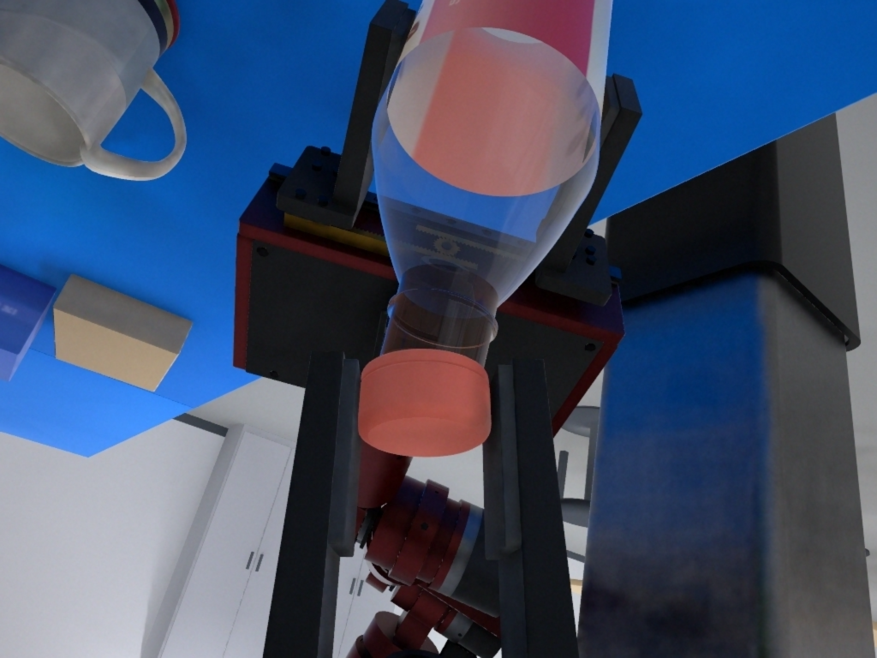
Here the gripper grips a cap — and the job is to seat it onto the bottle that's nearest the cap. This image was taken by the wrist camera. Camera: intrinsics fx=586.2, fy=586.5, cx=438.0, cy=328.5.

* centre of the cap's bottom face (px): [425, 377]
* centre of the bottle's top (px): [430, 370]
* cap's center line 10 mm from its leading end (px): [424, 417]
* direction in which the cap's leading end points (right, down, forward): [0.01, -0.86, 0.51]
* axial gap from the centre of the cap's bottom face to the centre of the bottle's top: 4 mm
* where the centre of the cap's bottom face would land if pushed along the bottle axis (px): [428, 362]
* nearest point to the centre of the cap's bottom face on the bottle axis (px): [426, 384]
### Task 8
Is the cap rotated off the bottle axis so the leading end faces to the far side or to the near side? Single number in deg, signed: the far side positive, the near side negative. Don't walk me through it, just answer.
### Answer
6
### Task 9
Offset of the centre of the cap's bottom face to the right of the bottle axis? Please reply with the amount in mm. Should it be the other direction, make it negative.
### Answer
-1
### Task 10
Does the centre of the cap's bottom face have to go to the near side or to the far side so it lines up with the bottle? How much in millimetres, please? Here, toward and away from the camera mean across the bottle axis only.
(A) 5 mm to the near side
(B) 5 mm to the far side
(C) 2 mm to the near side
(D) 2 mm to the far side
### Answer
B
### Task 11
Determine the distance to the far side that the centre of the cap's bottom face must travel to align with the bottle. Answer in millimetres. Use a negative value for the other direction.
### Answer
5
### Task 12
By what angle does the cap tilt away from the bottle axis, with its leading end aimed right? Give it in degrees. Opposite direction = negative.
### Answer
-11
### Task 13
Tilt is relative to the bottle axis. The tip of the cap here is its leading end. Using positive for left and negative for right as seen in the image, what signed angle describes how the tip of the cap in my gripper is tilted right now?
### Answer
11°
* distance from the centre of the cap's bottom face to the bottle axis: 5 mm
